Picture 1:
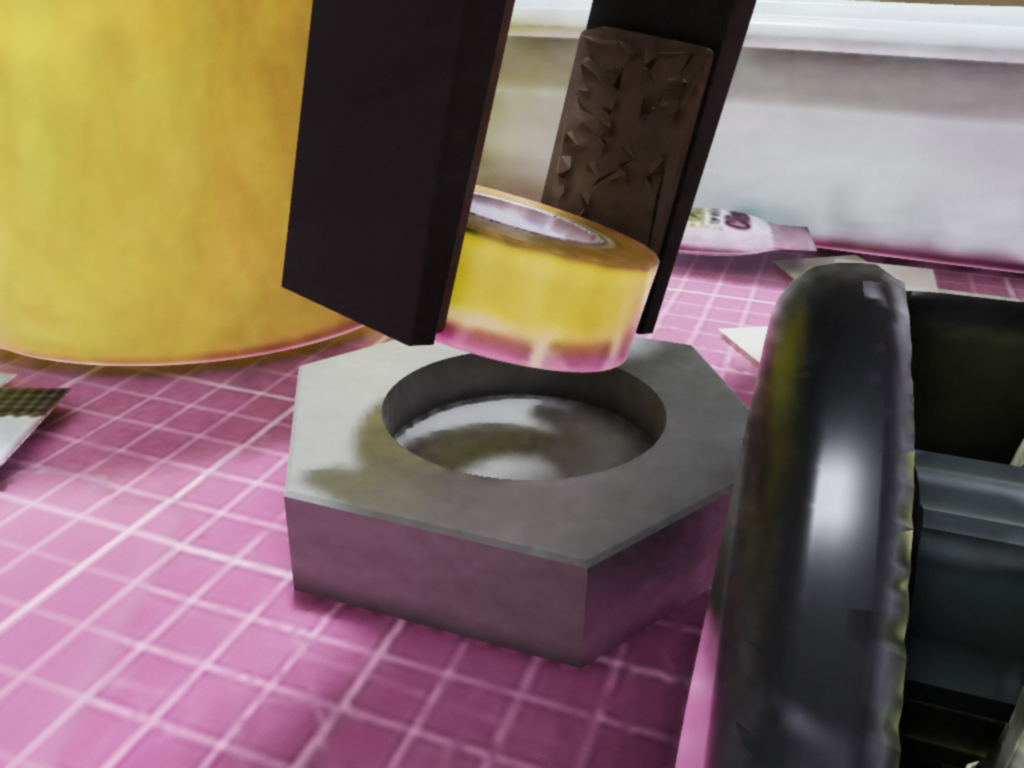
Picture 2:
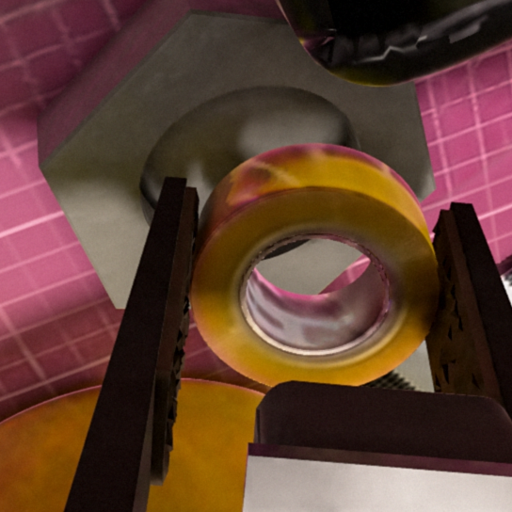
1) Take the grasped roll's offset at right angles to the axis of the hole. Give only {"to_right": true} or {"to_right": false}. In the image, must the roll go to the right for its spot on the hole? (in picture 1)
{"to_right": true}
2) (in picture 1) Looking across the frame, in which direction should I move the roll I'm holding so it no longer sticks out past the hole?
To the right.
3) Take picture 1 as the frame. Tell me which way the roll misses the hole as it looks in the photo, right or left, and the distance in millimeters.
Left, 6.2 millimeters
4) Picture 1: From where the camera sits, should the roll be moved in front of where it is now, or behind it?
behind
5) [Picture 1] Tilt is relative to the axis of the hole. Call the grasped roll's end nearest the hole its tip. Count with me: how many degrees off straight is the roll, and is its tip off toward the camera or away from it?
6 degrees, toward the camera.
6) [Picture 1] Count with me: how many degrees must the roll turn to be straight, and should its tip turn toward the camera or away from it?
6 degrees, away from the camera.
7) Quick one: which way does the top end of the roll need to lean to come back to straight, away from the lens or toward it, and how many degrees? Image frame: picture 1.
Toward the lens, 6°
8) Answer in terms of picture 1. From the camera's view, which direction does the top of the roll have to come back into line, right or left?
Left
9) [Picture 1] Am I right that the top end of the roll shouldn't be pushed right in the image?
Yes
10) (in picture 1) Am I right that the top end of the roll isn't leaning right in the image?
No
